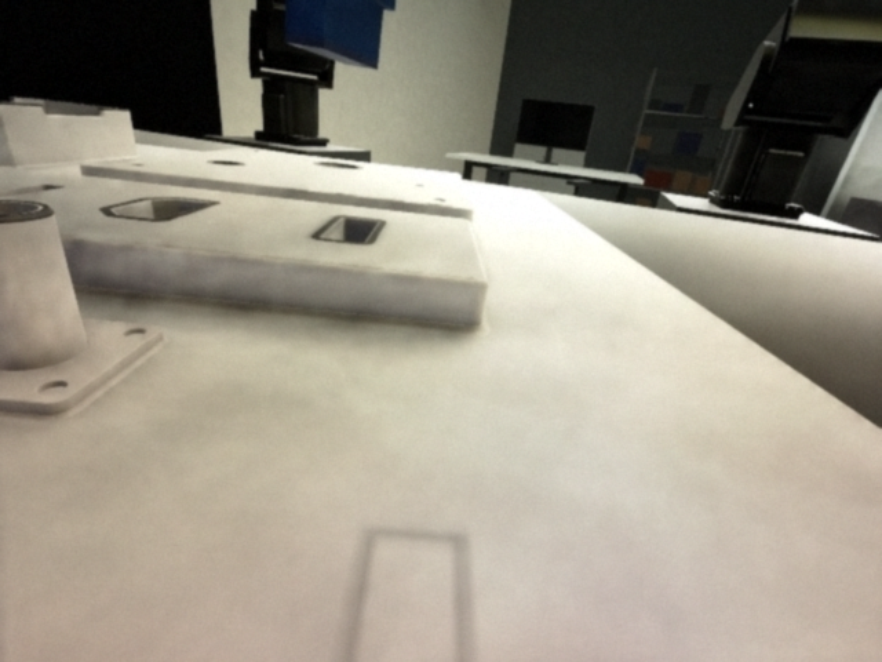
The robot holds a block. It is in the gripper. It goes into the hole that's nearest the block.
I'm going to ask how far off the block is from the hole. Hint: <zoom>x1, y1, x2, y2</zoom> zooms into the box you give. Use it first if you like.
<zoom>100, 0, 520, 420</zoom>
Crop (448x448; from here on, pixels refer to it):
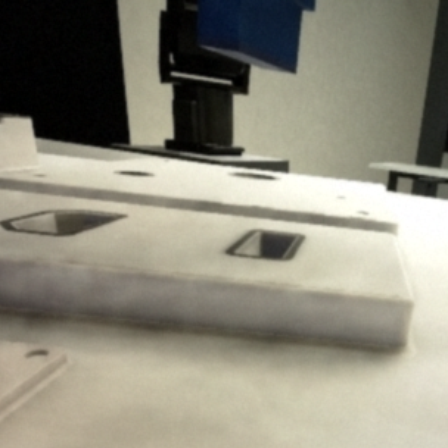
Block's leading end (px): (251, 61)
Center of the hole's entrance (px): (269, 243)
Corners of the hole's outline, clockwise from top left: (235, 252), (259, 231), (297, 235), (281, 257)
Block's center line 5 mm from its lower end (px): (253, 23)
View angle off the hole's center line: 77.4 deg
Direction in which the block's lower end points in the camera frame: [-0.17, 0.89, 0.42]
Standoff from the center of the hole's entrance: 28.4 mm
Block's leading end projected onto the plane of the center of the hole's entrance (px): (250, 242)
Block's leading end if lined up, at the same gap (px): (273, 64)

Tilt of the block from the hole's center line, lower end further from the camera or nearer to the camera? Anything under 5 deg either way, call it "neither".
neither

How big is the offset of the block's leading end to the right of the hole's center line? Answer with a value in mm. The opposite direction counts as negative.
-3.5

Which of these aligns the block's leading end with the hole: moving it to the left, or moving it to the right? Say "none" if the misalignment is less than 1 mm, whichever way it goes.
Right

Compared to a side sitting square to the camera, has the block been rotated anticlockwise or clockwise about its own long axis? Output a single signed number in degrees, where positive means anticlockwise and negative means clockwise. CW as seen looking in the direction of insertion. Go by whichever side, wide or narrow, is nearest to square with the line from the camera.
-31.4

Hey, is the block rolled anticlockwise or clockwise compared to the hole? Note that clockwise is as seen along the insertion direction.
Clockwise

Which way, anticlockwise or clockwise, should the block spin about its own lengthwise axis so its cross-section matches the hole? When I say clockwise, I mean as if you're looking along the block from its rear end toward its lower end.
Anticlockwise
